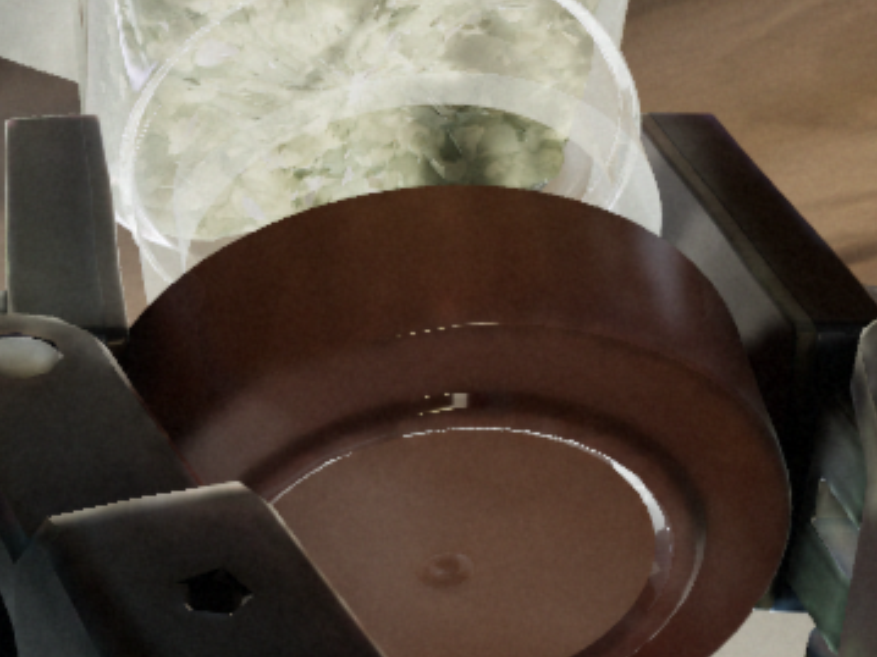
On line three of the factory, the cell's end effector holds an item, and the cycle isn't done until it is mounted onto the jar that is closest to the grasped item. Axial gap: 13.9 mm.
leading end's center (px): (414, 426)
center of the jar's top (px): (401, 260)
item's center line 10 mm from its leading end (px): (438, 540)
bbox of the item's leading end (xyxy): [89, 181, 744, 627]
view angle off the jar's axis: 49°
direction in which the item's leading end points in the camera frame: [-0.02, -0.63, 0.78]
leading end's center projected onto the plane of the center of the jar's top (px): (380, 275)

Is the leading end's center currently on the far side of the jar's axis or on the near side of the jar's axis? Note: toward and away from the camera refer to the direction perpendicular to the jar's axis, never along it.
far side

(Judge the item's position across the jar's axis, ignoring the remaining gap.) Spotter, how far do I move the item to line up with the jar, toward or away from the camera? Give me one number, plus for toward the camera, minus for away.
+1.1 mm

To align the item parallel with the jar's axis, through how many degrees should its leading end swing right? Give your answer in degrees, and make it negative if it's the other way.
0

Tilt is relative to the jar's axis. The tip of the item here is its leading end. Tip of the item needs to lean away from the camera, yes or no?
No

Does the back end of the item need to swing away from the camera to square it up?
Yes

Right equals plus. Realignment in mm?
1.8 mm
